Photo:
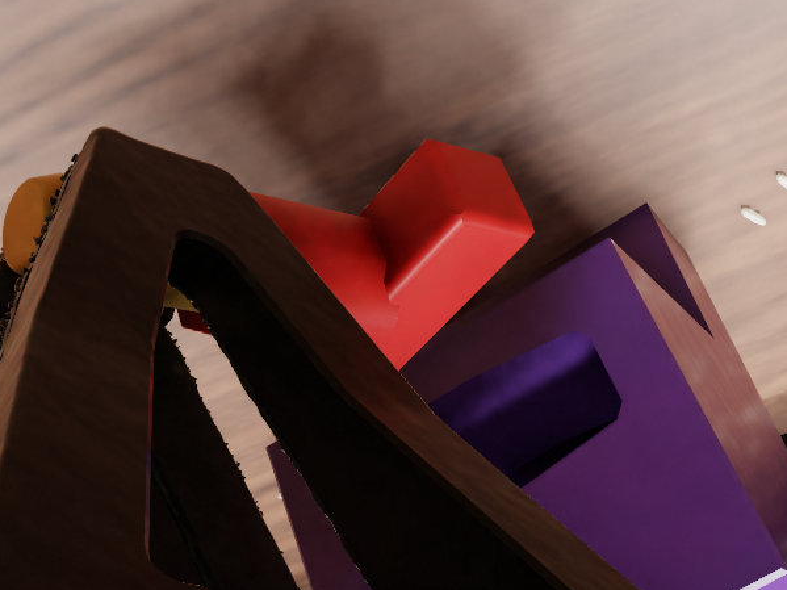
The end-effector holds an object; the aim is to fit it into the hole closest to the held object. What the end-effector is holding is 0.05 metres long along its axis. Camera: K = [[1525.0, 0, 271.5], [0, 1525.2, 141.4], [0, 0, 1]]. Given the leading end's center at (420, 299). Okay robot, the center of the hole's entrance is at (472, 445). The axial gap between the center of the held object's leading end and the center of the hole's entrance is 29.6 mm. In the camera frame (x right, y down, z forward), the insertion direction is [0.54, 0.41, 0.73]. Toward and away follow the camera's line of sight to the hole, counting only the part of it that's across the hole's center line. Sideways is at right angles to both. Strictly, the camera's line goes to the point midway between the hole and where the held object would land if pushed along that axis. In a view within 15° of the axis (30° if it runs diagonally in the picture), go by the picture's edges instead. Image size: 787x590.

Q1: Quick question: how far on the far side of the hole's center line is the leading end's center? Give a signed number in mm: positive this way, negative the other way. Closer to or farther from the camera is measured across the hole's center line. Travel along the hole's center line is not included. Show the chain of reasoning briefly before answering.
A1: Leading end at (420, 299), hole at (472, 445)
Gap along the axis ≈ 29.6 mm
Pushed straight in, it lands at (530, 378)
Its miss has a component of 12.4 px toward the camera
Scale that way ≈ 6.93 px/mm
Offset = 12.4 / 6.93 = 1.8 mm
Answer: -1.8

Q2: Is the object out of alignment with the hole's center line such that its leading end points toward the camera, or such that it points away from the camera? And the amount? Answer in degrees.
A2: toward, 12°

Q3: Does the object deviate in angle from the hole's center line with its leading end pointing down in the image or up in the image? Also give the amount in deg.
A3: up, 18°

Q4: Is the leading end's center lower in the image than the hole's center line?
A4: no

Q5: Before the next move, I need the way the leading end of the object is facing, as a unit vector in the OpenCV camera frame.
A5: [0.80, 0.20, 0.56]

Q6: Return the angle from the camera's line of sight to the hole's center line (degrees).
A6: 31°

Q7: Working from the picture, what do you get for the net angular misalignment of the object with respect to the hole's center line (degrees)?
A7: 22°
